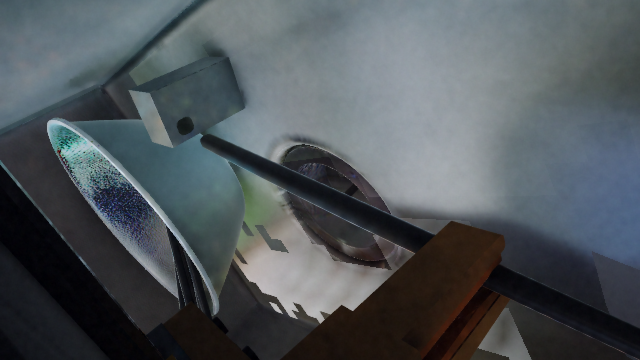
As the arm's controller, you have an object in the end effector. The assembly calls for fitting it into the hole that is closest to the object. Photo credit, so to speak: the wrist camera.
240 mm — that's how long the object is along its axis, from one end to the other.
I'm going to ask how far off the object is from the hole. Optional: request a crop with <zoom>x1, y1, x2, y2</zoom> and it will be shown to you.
<zoom>120, 70, 240, 190</zoom>
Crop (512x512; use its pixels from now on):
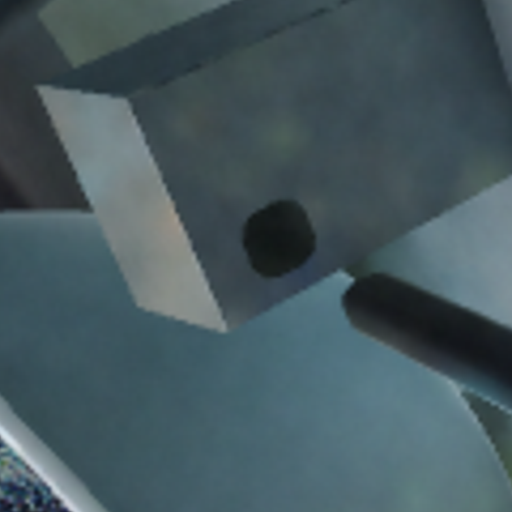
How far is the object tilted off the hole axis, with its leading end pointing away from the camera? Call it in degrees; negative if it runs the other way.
12
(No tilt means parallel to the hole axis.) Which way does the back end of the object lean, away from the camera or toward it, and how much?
Toward the camera, 12 degrees.
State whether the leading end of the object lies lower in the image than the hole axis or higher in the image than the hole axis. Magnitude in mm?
lower, 5.5 mm
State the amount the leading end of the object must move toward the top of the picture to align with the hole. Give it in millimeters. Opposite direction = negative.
5.5
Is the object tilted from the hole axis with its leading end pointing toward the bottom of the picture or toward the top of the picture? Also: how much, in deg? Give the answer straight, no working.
up, 4 degrees
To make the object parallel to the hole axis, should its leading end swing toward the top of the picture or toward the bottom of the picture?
down
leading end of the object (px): (370, 301)
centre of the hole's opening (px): (279, 238)
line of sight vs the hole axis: 31 degrees
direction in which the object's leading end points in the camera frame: [-0.56, -0.24, 0.79]
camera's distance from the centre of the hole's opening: 28.2 cm
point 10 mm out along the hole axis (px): (316, 247)
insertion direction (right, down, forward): [-0.73, -0.20, 0.65]
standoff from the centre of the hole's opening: 27.9 mm
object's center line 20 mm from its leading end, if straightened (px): (458, 323)
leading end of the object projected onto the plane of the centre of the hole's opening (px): (262, 273)
